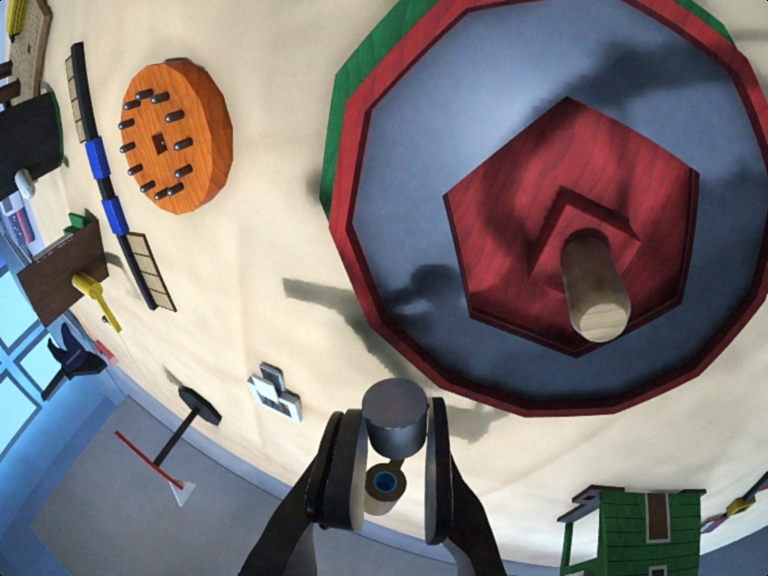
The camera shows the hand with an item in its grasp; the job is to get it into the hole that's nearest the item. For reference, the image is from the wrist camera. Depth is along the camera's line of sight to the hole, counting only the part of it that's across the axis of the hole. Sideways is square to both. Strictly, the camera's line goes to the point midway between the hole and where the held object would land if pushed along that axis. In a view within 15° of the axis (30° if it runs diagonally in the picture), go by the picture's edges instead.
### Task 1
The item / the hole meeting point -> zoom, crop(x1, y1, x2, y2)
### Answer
crop(350, 420, 460, 530)
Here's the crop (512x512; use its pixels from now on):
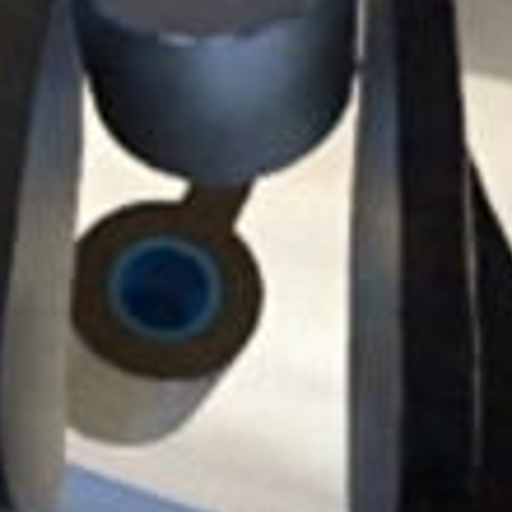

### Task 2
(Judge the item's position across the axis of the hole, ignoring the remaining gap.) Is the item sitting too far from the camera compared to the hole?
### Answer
No

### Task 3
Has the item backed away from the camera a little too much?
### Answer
No

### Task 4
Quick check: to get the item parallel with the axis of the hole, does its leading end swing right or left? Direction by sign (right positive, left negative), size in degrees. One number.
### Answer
-14

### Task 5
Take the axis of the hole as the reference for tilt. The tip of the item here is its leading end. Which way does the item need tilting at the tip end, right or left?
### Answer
Left

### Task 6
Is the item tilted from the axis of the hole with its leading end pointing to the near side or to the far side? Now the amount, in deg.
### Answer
Near side, 1°

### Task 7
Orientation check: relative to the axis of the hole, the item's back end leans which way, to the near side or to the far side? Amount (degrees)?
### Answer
Far side, 1°

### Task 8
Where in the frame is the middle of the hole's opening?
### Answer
(164, 288)

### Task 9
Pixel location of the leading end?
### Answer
(233, 174)

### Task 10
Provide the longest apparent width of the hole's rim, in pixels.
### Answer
92 px

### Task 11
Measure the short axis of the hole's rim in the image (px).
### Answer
83 px

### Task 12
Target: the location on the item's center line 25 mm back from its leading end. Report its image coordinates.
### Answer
(216, 16)

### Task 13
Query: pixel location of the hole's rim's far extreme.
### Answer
(183, 251)

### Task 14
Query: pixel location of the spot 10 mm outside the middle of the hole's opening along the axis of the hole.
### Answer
(178, 261)

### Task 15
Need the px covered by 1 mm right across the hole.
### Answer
9.4

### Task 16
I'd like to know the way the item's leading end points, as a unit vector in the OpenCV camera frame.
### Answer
[0.08, 0.83, 0.54]

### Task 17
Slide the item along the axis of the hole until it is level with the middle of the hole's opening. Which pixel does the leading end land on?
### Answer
(168, 301)

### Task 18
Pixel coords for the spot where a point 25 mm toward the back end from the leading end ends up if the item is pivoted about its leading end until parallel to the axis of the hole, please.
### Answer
(294, 50)
